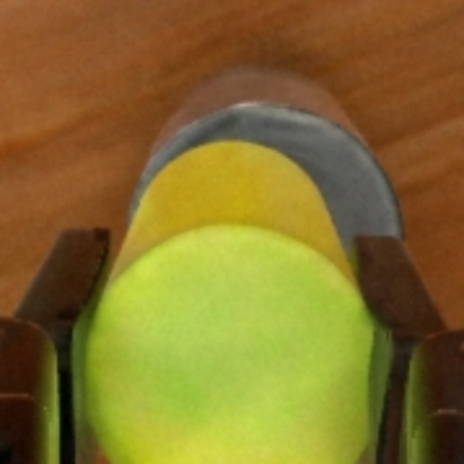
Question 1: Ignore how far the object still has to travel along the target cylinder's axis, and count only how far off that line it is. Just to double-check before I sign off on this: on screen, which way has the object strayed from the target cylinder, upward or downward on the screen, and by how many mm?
Upward, 2 mm
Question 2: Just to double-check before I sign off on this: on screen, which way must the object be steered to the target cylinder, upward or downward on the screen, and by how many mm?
Downward, 2 mm
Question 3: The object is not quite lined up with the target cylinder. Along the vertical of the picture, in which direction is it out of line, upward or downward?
Upward
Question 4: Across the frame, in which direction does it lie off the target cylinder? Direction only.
left
